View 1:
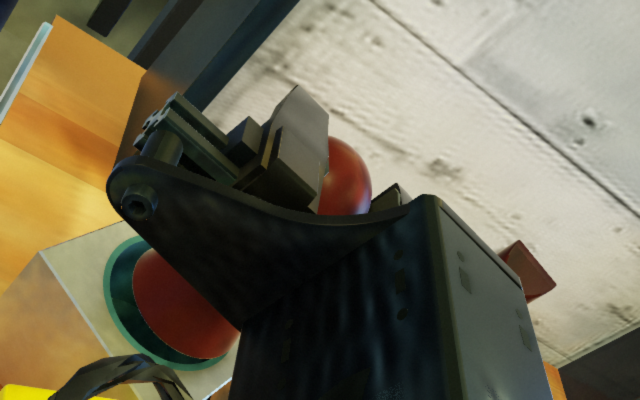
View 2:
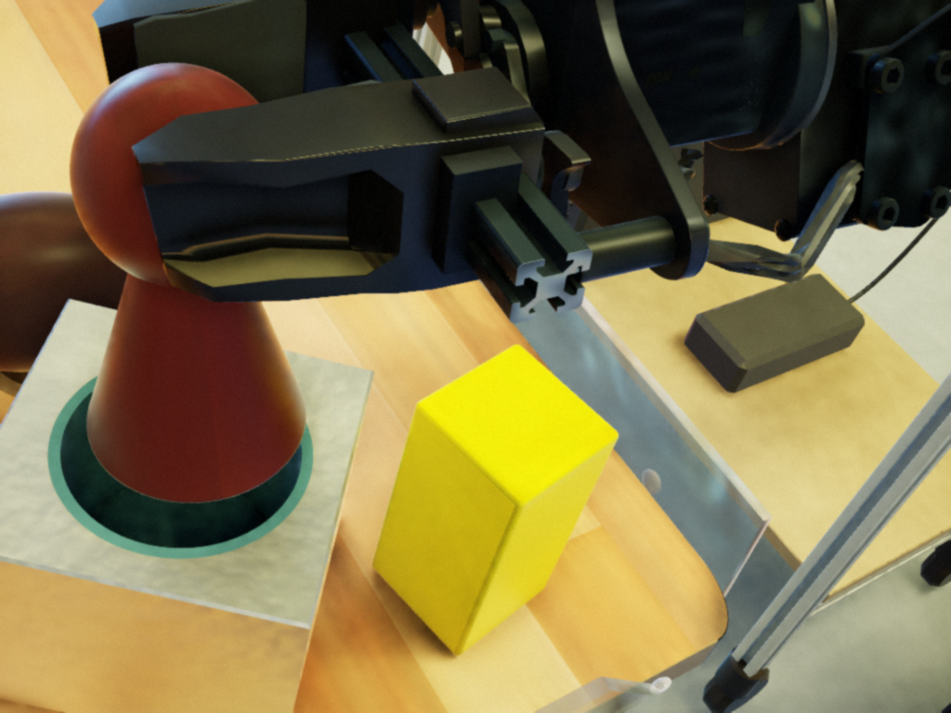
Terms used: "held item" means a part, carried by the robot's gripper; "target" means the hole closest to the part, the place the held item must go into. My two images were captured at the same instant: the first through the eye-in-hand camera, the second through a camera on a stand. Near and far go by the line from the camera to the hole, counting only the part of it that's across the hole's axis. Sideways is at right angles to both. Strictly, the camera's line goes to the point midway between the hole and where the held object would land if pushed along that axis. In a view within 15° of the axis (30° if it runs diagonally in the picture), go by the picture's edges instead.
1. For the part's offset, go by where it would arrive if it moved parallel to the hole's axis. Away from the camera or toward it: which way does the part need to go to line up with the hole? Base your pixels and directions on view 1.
away
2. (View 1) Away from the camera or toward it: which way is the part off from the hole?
toward
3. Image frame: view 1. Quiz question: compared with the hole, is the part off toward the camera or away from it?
Toward it
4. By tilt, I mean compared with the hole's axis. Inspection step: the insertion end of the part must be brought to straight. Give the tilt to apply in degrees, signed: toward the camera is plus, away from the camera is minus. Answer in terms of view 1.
-5°
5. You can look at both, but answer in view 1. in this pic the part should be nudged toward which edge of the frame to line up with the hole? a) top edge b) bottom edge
a
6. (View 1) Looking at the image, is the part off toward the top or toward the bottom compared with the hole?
It's off toward the bottom of the image.
